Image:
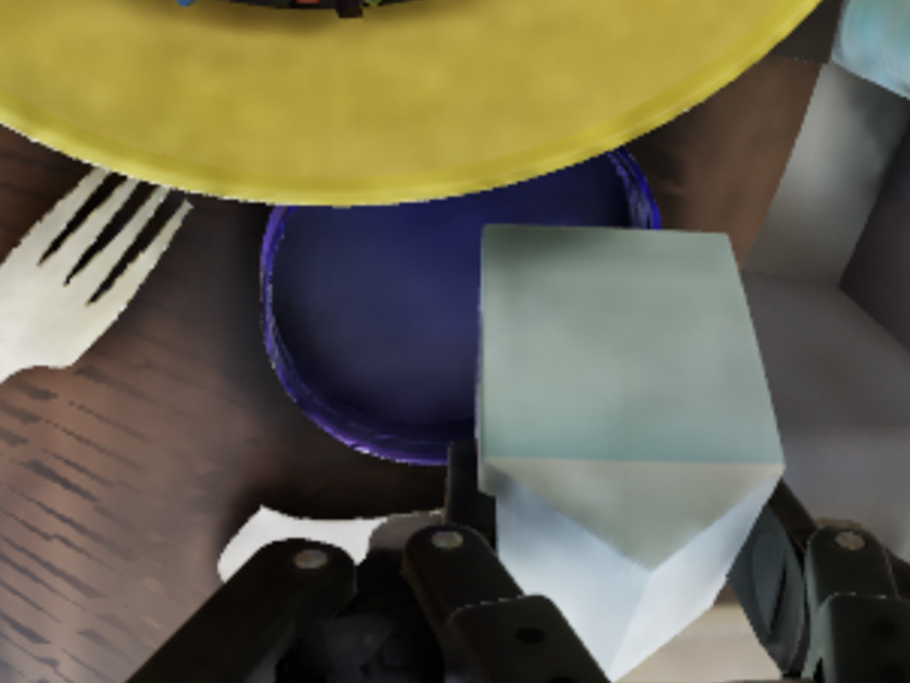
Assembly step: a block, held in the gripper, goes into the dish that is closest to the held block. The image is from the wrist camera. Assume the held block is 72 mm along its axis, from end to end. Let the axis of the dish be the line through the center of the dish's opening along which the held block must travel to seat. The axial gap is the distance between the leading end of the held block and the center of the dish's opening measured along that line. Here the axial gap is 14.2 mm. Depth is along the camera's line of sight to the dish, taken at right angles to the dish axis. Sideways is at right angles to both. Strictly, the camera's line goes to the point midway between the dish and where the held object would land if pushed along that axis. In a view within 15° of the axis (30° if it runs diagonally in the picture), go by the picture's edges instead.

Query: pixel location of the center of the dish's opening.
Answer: (471,297)
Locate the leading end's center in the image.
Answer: (592,316)
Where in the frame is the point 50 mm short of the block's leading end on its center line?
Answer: (605,522)
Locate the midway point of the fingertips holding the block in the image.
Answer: (600,484)
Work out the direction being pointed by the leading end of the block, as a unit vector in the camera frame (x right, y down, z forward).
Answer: [0.07, -0.78, 0.62]
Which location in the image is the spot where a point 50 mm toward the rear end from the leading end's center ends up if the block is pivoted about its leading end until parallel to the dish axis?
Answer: (694,463)
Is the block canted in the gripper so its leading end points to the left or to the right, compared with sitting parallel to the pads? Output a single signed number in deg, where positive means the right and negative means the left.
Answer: 2.2
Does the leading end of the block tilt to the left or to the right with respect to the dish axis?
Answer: Right
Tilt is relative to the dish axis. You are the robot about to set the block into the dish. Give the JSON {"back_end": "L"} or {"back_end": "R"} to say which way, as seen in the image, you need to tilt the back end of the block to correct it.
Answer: {"back_end": "R"}
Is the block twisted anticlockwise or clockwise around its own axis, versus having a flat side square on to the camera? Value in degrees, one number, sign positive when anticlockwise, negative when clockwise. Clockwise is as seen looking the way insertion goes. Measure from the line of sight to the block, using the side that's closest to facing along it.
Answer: -9.7
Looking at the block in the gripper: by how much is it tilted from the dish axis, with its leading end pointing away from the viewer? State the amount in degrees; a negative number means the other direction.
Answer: -6.9
